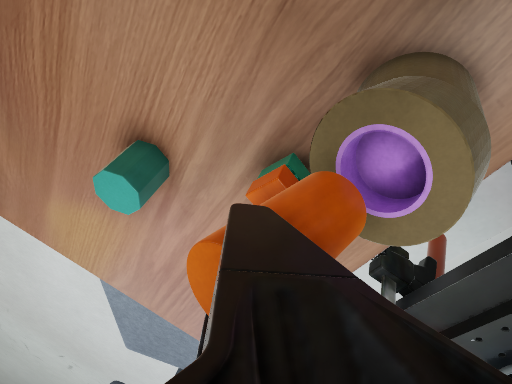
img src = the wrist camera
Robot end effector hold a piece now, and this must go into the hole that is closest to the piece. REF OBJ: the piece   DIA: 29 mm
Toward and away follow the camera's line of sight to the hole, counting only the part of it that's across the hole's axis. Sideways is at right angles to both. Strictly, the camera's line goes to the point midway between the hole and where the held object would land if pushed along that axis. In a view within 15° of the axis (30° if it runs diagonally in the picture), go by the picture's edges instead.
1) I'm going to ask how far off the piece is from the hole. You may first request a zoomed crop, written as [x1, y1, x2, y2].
[280, 90, 500, 310]
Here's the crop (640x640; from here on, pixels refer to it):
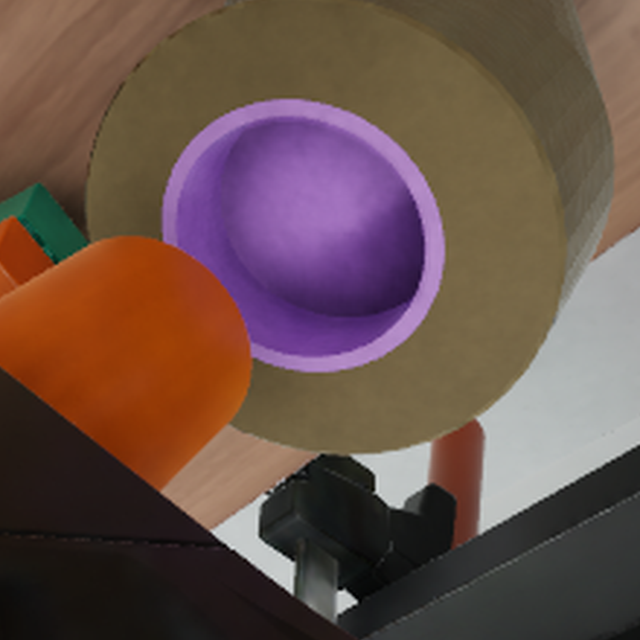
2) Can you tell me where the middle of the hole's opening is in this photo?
(291, 240)
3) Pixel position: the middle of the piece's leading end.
(147, 340)
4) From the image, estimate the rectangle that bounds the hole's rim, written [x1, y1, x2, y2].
[176, 116, 425, 356]
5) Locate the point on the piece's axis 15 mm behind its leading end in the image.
(88, 386)
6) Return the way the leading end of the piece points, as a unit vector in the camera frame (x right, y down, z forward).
[0.62, -0.34, 0.71]
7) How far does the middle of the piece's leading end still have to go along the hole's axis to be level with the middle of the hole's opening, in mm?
19 mm
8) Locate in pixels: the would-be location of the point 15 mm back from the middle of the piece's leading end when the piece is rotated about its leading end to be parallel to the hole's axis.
(88, 388)
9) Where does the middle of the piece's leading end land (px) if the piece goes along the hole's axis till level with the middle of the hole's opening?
(209, 290)
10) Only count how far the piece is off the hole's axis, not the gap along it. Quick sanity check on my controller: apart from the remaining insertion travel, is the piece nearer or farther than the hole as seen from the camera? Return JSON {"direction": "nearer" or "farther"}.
{"direction": "farther"}
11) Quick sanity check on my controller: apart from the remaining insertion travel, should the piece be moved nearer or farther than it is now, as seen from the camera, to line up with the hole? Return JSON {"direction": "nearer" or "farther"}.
{"direction": "nearer"}
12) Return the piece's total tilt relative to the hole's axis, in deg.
1
